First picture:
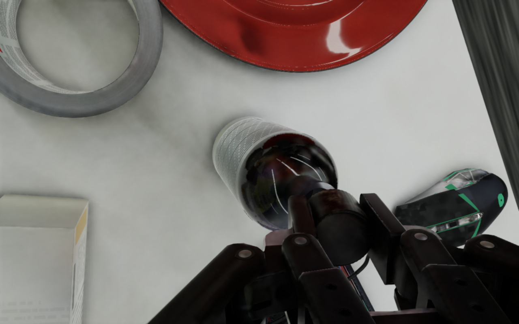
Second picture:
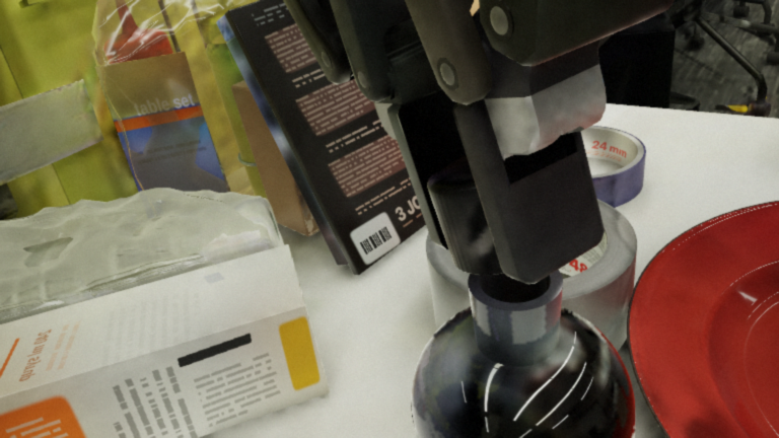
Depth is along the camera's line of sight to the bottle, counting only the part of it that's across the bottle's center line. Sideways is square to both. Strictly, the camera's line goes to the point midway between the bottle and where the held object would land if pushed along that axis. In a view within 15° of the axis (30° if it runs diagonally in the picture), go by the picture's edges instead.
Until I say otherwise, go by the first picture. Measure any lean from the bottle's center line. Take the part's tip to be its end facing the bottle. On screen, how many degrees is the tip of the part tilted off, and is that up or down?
15°, up
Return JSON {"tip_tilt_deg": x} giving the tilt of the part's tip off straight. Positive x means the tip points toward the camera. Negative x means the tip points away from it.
{"tip_tilt_deg": -7}
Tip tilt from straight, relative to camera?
7° away from the camera.
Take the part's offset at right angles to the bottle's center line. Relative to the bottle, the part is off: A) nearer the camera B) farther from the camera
B
